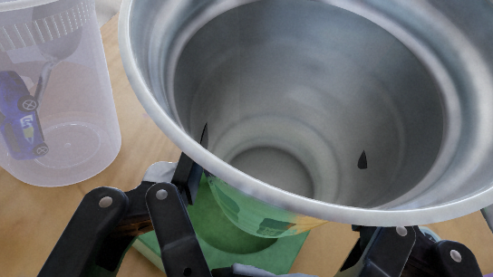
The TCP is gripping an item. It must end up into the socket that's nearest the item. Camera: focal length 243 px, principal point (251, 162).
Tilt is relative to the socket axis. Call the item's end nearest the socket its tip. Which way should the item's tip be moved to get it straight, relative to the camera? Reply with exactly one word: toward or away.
toward
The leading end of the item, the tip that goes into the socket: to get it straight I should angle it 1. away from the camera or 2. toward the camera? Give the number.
2
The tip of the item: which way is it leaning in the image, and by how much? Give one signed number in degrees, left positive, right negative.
-2°
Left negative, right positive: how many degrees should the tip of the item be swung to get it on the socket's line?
-2°
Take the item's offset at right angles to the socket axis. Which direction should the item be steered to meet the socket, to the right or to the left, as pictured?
It should be steered to the left.
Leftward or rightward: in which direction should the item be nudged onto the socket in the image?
Leftward
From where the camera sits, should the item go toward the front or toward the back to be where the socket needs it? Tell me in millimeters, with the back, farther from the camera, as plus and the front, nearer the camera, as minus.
-7.7 mm
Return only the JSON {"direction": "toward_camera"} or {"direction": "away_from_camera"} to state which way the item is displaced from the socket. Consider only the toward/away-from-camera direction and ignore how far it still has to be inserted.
{"direction": "away_from_camera"}
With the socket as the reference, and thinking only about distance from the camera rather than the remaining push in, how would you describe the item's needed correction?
Closer to the camera
